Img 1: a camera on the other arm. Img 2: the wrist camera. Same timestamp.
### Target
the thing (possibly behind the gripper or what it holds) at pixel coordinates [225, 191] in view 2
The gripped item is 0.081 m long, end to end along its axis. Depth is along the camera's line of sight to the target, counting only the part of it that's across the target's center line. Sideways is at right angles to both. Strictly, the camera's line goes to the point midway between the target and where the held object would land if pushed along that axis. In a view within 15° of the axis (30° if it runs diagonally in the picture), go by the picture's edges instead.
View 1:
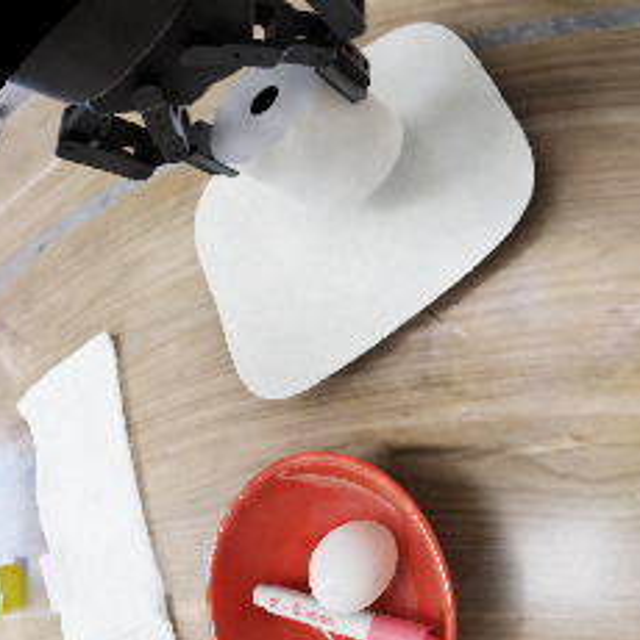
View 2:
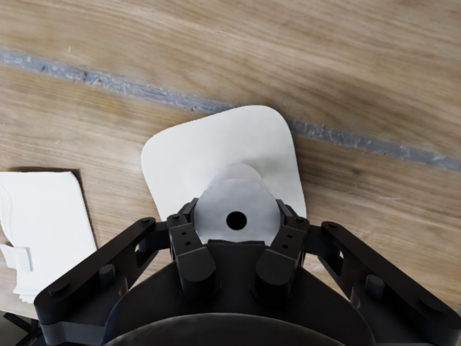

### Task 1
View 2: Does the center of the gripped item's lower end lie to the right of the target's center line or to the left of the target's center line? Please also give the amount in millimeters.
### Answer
right, 16.0 mm
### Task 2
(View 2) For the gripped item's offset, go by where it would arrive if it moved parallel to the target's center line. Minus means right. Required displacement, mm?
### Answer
16.0 mm
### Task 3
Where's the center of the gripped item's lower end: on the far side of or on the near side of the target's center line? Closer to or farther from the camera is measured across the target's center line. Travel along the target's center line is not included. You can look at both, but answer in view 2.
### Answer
near side
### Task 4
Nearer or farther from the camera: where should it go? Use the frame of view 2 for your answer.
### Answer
farther
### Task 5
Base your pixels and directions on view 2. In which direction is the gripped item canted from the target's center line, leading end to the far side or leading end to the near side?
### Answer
near side
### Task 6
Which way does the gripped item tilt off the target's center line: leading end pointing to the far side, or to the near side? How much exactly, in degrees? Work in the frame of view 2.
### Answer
near side, 2 degrees
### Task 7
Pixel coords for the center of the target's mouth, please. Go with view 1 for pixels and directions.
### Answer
[340, 195]
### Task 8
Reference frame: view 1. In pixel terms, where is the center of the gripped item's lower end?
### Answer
[348, 158]
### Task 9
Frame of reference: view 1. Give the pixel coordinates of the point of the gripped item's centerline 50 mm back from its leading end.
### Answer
[299, 124]
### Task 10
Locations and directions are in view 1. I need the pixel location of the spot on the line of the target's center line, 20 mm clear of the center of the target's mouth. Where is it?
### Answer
[322, 183]
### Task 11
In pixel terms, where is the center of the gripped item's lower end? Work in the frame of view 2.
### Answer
[237, 189]
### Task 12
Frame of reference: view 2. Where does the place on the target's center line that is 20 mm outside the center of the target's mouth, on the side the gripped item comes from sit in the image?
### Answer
[224, 196]
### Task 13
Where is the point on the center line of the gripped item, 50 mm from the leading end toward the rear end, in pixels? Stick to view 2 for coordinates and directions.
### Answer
[236, 205]
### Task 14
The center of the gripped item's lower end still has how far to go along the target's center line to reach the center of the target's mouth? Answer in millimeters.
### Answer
Unclear from this far: probably 2 to 25 mm. A closer look would help.
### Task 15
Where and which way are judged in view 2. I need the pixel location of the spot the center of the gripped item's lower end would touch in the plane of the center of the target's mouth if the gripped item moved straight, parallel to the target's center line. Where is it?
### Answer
[237, 185]
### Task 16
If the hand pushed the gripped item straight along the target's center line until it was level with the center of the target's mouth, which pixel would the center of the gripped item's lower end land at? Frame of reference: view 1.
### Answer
[364, 171]
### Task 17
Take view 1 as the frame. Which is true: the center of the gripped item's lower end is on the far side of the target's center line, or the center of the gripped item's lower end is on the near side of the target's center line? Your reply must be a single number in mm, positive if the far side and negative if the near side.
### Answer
-2.2
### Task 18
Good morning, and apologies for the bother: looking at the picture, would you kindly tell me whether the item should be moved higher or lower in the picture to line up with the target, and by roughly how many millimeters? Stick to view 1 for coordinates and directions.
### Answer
Lower, by 19.3 mm
